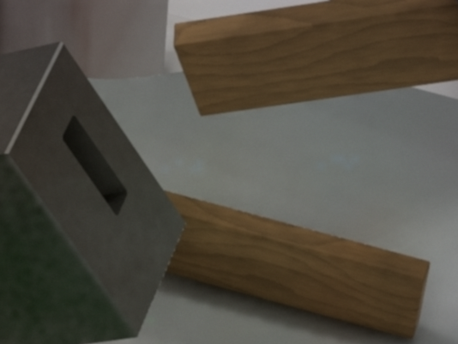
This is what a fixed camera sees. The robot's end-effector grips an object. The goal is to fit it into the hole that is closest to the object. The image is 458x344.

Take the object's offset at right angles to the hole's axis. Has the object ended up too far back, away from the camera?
No
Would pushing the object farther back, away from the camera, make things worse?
No
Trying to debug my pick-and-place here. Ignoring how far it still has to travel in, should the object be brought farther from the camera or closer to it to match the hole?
Farther
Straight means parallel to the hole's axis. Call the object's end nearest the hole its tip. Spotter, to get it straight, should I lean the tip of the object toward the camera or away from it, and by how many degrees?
Away from the camera, 20.7°
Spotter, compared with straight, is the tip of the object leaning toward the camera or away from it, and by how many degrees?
Toward the camera, 20.7°
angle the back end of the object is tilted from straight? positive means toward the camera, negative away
-20.7°
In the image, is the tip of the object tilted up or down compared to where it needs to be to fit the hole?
up
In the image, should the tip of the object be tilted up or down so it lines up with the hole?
down
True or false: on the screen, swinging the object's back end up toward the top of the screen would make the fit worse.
False
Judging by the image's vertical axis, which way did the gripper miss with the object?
Up
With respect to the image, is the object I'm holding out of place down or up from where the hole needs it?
up
